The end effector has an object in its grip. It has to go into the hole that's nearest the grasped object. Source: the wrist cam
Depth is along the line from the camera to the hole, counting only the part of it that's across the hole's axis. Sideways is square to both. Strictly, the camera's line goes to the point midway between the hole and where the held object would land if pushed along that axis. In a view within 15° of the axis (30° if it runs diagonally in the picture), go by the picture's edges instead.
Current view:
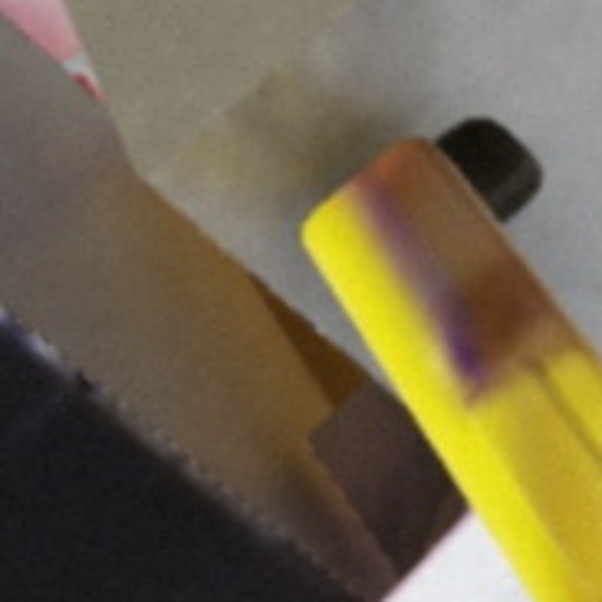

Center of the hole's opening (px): (442, 204)

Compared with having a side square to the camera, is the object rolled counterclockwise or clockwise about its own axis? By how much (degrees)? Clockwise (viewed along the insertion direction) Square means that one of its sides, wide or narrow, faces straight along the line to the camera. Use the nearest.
6 degrees counterclockwise
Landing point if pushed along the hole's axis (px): (366, 182)
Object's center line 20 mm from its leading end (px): (459, 318)

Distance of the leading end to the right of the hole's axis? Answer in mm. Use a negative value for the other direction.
-4.8

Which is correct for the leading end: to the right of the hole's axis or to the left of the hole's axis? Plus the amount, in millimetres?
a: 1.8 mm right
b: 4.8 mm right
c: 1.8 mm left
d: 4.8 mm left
d
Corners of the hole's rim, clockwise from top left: (325, 230), (480, 103), (558, 179), (406, 302)

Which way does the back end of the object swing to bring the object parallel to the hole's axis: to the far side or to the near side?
Far side

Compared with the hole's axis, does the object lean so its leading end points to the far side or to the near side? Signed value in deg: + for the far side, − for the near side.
+7
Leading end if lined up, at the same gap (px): (452, 222)

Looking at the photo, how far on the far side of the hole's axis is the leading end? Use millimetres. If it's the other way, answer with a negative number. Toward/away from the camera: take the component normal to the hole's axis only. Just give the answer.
-6.4

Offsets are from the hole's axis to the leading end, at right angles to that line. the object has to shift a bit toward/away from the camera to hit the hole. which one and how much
away, 6.4 mm

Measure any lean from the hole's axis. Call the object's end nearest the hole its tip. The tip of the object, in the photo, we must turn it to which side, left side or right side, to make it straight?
right

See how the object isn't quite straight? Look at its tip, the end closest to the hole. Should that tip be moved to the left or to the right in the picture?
Right
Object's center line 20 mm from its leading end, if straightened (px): (456, 349)
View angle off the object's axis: 34 degrees
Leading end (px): (375, 200)

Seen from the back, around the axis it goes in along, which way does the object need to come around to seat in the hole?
Counterclockwise

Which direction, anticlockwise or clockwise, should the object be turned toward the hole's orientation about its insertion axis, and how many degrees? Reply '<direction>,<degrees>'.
anticlockwise,3
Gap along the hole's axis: 2.6 mm
